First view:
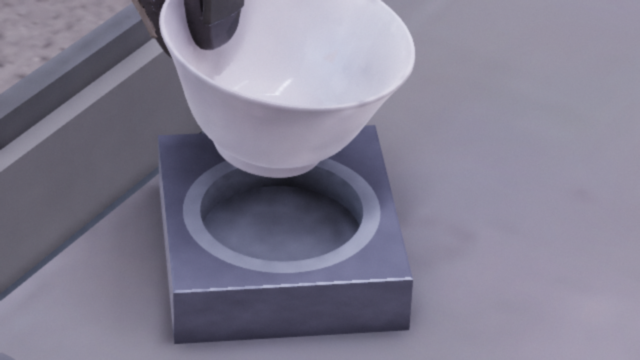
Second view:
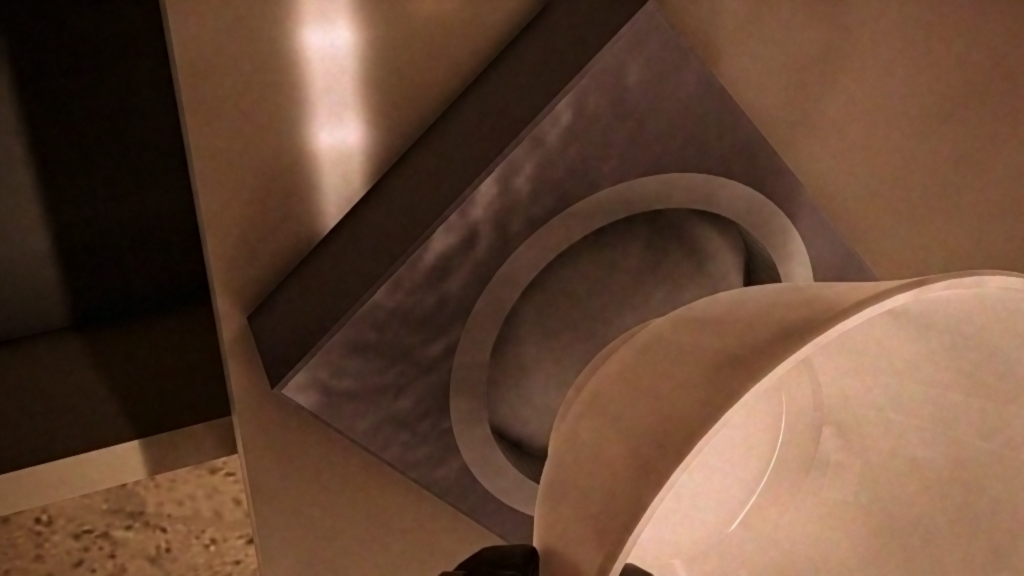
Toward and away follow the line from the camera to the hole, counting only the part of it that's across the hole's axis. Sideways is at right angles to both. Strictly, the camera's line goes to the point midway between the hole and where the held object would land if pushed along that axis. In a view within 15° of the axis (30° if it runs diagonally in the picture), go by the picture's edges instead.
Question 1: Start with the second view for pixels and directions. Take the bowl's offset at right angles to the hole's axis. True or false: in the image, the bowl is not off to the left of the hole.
False
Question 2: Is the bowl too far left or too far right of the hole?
left
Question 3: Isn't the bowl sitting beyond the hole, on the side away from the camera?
No
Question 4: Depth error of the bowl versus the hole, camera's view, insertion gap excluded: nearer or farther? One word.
nearer
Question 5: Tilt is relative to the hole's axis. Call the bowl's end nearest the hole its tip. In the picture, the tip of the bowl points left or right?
left
